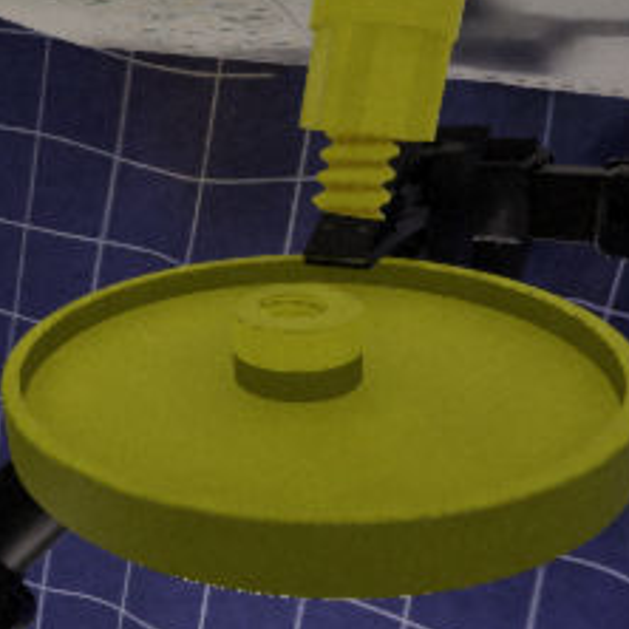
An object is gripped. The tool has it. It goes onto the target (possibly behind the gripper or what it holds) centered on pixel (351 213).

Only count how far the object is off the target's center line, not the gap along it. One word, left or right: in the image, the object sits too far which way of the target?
left
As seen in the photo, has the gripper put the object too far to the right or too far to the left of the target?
It has put it too far to the left.
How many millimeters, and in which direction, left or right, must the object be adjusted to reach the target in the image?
12 mm, right
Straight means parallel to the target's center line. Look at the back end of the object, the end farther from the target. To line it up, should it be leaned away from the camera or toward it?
Toward it
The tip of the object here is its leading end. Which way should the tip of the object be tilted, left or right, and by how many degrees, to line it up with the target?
Right, 10 degrees
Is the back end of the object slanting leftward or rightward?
It slants rightward.
